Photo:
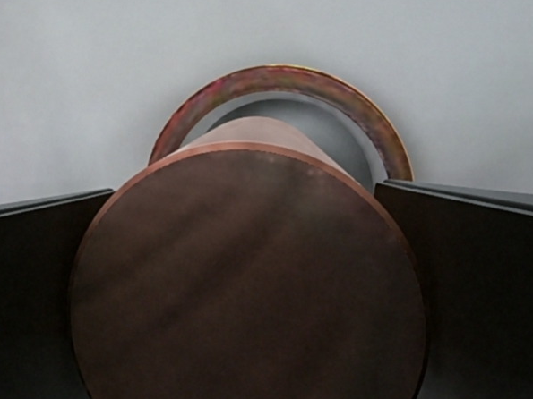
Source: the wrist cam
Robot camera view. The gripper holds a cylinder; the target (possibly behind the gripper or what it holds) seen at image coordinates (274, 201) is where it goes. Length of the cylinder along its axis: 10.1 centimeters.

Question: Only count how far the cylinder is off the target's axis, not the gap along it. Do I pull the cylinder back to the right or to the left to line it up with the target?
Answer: right

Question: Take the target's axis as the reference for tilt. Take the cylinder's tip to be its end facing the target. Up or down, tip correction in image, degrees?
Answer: Down 4°

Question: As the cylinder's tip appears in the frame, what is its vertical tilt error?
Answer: Tip tilted up

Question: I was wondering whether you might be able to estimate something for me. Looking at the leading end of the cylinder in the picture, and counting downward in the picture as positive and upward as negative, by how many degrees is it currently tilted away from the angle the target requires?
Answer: -4°

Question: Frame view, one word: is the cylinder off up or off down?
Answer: up

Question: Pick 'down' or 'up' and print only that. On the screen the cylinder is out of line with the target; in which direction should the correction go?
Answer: down
